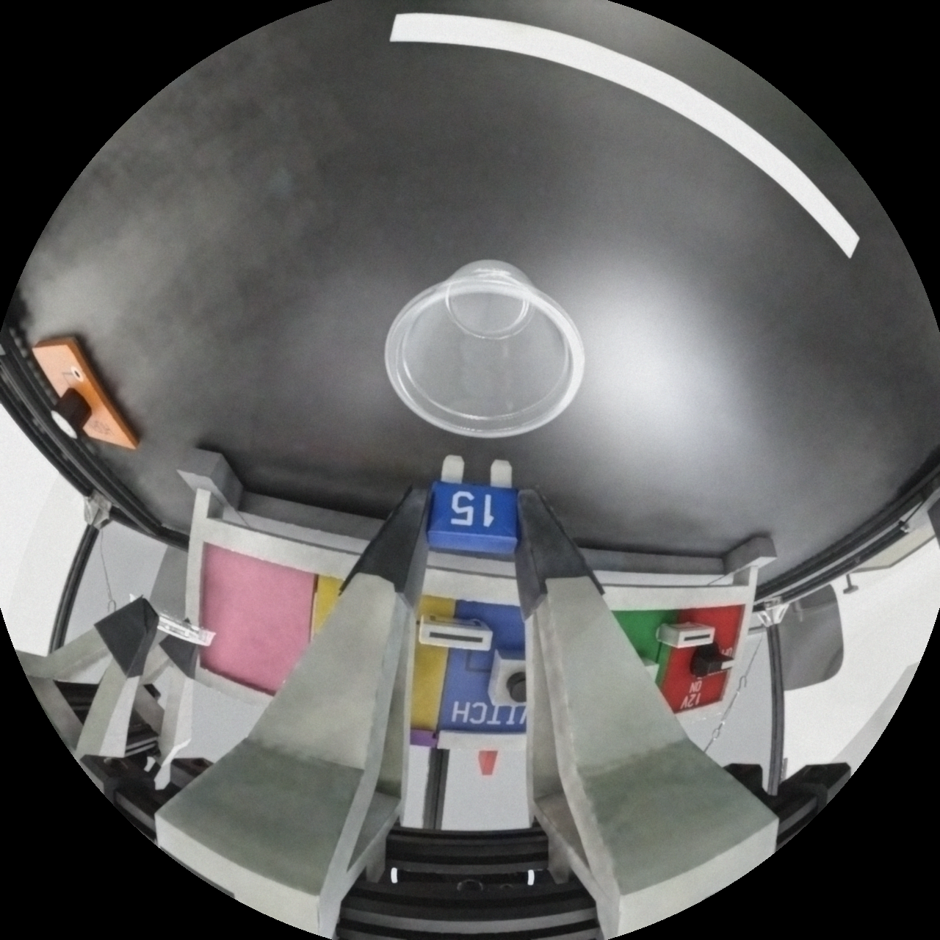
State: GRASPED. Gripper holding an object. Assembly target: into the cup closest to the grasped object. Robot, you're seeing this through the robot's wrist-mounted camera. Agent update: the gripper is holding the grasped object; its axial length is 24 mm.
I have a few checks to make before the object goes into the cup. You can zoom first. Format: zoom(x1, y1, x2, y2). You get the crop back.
zoom(330, 280, 700, 650)
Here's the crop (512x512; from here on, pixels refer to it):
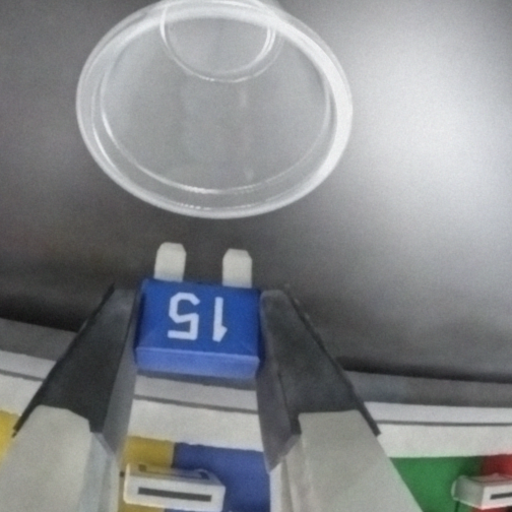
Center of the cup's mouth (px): x=212, y=128
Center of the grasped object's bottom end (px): x=205, y=246
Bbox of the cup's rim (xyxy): [94, 19, 333, 209]
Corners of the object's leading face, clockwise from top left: x=162, y=240, x=249, y=248, x=247, y=253, x=162, y=244
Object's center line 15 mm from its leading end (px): x=199, y=318
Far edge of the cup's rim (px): x=206, y=208
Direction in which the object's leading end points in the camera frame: [0.08, -0.81, 0.58]
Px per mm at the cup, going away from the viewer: 5.0
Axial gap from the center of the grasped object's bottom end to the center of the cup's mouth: 5.2 mm
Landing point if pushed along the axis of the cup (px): x=207, y=225
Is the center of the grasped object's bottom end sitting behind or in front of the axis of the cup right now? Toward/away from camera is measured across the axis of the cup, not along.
Behind
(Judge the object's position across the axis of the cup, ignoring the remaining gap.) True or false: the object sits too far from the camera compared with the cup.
True
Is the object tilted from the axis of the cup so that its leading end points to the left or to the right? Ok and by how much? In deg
0 degrees
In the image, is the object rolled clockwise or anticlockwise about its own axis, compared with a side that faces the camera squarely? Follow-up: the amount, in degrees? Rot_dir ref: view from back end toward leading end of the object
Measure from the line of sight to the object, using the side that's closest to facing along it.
2 degrees clockwise
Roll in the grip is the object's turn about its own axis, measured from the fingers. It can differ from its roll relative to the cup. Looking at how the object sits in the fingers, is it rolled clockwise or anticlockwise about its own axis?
Clockwise
